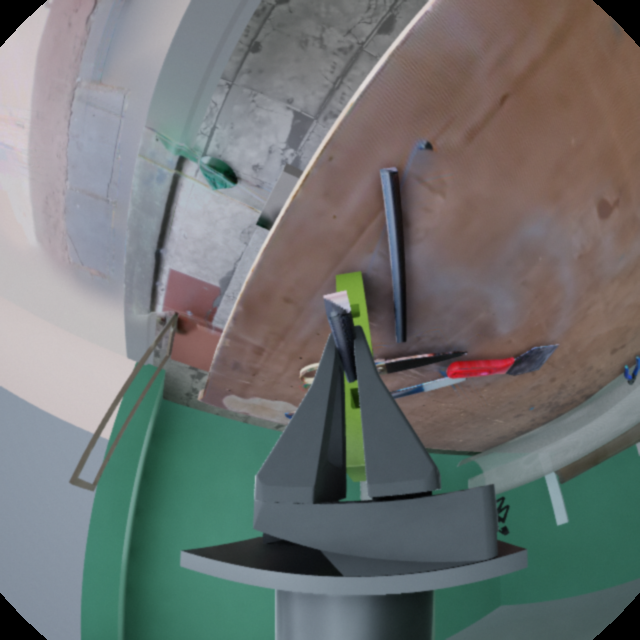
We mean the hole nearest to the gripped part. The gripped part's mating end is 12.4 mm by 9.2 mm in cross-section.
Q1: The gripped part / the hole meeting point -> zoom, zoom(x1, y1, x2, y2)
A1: zoom(300, 310, 410, 420)
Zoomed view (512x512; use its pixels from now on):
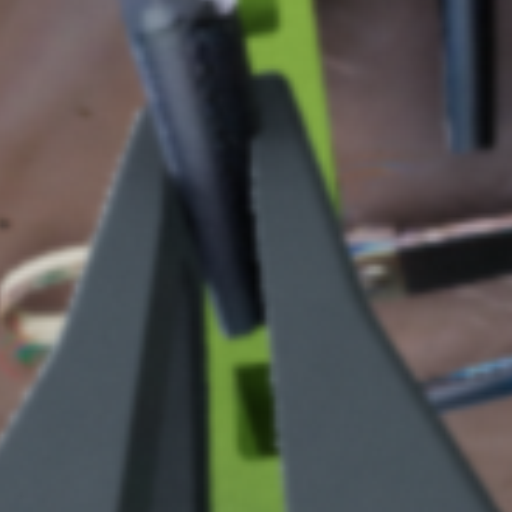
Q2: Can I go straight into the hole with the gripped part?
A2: Not yet. Tilt the gripped part's rear end 2° to the far side, pivoting on its leading end. Turn it 6° clockwise, as seen from its rear end. Then guide it straight in.
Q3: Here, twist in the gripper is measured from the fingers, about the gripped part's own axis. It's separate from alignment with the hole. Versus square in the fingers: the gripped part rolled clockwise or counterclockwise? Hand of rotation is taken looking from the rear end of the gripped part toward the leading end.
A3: counterclockwise
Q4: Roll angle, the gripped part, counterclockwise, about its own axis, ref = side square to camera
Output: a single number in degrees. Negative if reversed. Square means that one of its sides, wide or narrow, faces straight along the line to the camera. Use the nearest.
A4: -2
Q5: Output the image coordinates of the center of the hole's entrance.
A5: (277, 408)
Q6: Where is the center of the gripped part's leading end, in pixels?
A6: (253, 289)
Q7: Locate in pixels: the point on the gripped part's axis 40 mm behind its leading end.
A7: (201, 83)
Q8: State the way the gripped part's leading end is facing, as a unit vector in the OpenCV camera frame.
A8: [0.21, 0.62, 0.76]
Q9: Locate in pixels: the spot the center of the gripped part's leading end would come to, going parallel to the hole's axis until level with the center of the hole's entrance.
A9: (281, 407)
